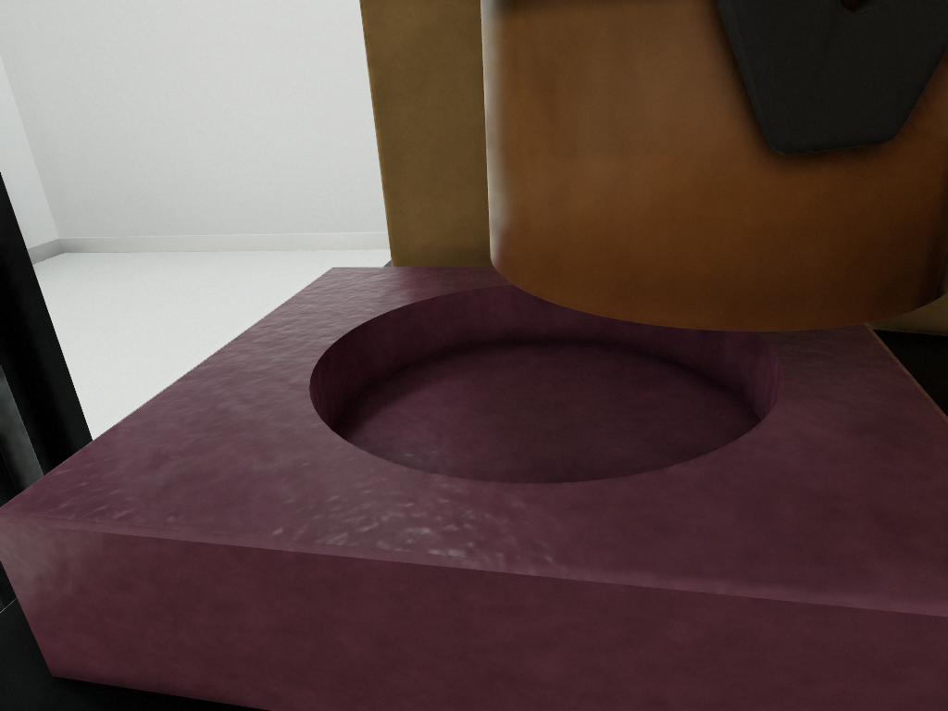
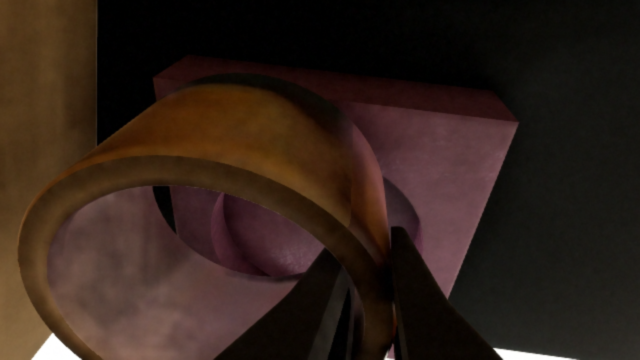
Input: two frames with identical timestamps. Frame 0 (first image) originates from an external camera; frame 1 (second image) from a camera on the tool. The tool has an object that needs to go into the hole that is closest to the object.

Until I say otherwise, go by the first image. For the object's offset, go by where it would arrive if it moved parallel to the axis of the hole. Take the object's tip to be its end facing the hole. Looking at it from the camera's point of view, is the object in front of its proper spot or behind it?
behind
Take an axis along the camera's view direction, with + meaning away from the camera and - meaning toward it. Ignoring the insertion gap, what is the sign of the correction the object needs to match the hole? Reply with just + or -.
-
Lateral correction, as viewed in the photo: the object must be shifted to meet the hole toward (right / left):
Left
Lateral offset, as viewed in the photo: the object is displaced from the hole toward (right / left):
Right
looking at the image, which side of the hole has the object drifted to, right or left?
right
